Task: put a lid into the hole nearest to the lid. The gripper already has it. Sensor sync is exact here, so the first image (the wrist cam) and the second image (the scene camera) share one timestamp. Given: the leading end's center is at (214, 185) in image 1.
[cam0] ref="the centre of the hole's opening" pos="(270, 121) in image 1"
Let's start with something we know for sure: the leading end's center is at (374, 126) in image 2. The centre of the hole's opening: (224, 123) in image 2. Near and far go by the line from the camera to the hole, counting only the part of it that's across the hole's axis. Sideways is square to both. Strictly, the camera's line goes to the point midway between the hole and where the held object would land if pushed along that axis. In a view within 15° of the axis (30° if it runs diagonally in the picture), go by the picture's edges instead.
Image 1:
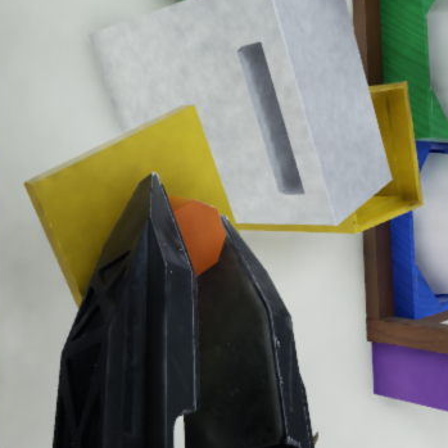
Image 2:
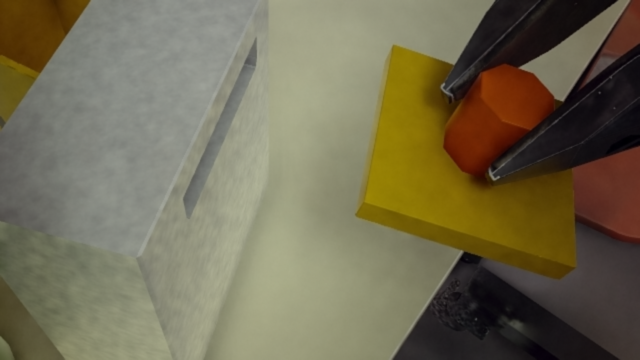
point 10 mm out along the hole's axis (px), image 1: (250, 132)
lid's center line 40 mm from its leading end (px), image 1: (86, 260)
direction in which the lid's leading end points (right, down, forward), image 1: [0.76, -0.41, 0.50]
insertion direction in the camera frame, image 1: [0.67, -0.35, 0.66]
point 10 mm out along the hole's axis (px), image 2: (267, 134)
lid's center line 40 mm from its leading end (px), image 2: (540, 180)
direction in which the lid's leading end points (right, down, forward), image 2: [-0.95, -0.30, -0.10]
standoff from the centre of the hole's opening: 32.4 mm
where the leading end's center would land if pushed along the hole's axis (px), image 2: (234, 92)
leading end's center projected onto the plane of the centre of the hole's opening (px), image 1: (284, 143)
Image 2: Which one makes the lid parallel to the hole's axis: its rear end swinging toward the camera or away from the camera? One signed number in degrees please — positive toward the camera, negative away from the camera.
+10
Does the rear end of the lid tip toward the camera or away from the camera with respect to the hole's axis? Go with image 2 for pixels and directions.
away
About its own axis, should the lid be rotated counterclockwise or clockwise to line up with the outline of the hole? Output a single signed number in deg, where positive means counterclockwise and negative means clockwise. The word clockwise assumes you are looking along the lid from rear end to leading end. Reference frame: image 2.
+1
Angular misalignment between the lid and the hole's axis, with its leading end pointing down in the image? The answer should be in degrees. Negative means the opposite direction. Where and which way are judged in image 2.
-4
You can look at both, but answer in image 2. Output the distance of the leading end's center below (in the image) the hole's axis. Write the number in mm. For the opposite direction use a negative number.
-7.4
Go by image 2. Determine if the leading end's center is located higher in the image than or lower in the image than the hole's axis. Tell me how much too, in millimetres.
higher, 7.4 mm
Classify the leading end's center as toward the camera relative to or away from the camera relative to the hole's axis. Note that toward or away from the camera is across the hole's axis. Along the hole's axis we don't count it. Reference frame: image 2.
away
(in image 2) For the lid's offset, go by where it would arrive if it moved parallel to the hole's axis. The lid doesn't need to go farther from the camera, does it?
No, it doesn't.
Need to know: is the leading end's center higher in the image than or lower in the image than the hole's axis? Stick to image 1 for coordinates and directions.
lower
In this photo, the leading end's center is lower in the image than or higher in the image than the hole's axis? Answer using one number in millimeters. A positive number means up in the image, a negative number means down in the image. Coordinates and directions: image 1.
-7.7
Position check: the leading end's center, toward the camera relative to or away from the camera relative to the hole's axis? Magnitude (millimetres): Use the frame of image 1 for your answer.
toward, 0.5 mm
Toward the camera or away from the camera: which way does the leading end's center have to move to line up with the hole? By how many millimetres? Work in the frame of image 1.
away, 0.5 mm
